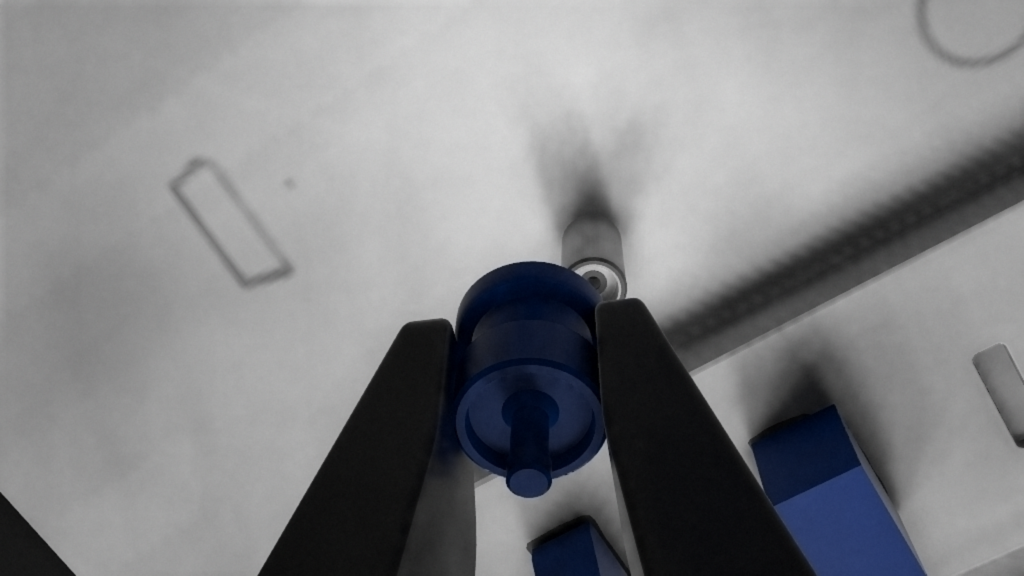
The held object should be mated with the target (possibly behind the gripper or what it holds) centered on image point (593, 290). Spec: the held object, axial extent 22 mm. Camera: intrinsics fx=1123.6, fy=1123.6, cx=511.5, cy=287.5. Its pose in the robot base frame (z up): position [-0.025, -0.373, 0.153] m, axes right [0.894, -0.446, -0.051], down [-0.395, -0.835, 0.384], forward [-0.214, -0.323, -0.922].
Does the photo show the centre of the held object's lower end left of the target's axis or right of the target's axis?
left

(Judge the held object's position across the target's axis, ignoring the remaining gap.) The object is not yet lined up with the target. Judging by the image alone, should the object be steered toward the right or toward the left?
Toward the right

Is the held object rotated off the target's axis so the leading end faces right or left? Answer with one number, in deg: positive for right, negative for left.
-1

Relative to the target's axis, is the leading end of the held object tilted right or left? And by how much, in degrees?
1 degree left

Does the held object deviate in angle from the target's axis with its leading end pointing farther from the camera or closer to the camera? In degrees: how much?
10 degrees closer

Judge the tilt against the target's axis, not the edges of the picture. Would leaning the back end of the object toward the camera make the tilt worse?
No

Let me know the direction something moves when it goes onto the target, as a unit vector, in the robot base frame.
[0.00, 0.00, -1.00]

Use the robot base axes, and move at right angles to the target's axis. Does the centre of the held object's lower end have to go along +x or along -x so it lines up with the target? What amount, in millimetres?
1.4 mm +x

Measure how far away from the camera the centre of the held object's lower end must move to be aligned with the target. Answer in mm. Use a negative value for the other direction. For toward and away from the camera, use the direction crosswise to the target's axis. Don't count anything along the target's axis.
10.0

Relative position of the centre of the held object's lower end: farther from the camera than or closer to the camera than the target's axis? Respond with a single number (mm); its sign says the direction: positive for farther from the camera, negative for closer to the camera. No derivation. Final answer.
-10.0

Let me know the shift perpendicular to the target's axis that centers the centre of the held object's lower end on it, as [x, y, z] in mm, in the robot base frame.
[1.4, -11.9, 0.0]

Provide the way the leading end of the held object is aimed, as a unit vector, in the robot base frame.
[0.06, 0.16, -0.99]

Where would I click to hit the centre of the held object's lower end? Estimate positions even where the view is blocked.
(532, 323)

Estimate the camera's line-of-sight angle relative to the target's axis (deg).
23

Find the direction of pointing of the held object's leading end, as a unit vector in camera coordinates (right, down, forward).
[0.03, -0.54, 0.84]

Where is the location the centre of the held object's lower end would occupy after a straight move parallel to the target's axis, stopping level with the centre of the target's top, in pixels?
(541, 213)
